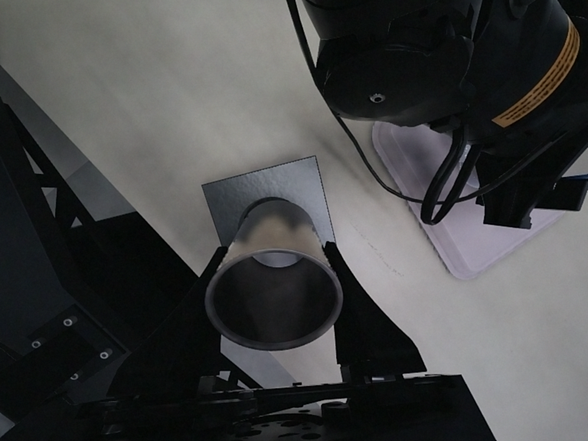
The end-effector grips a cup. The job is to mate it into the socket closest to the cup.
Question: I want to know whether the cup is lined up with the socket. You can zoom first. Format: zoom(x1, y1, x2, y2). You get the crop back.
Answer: zoom(180, 140, 350, 310)
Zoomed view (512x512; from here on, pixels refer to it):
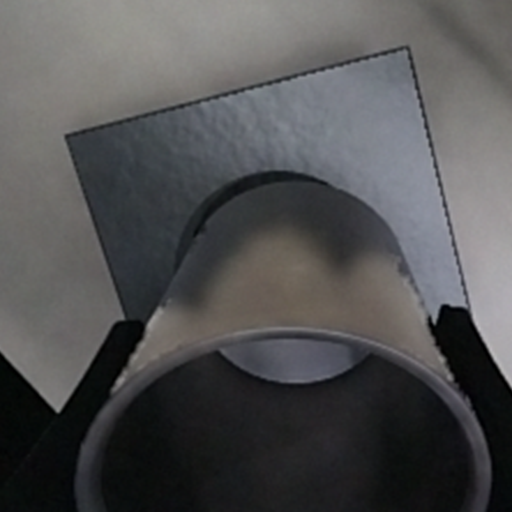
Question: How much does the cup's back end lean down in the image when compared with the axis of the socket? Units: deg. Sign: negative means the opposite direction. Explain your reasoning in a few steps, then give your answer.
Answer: Leading end at (297, 288)
50 mm back along its center line: (293, 391)
If it were straight, that would be at (291, 338)
The difference has a component of 55.4 px down in the image
At about 4.37 px/mm, that's 55.4 / 4.37 = 12.7 mm
Its back end leans asin(12.7 / 50) = 15° that way, so its leading end points up in the image
Answer: 15
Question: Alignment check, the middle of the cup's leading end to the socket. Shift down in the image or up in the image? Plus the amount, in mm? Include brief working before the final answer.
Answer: Leading end at (297, 288), socket at (279, 275)
Gap along the axis ≈ 14.3 mm
Pushed straight in, it lands at (298, 279)
Its miss has a component of 4.4 px down in the image
Scale that way ≈ 2.89 px/mm
Offset = 4.4 / 2.89 = 1.5 mm
Answer: Up, 1.5 mm
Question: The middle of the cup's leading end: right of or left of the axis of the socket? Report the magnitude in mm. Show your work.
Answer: Leading end at (297, 288), socket at (279, 275)
Gap along the axis ≈ 14.3 mm
Pushed straight in, it lands at (298, 279)
Its miss has a component of 19.1 px right
Scale that way ≈ 2.95 px/mm
Offset = 19.1 / 2.95 = 6.5 mm
Answer: Right, 6.5 mm
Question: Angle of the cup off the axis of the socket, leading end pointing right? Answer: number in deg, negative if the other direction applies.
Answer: 0
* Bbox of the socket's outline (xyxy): [174, 170, 382, 374]
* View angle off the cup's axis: 27°
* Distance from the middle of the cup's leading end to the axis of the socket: 6.6 mm
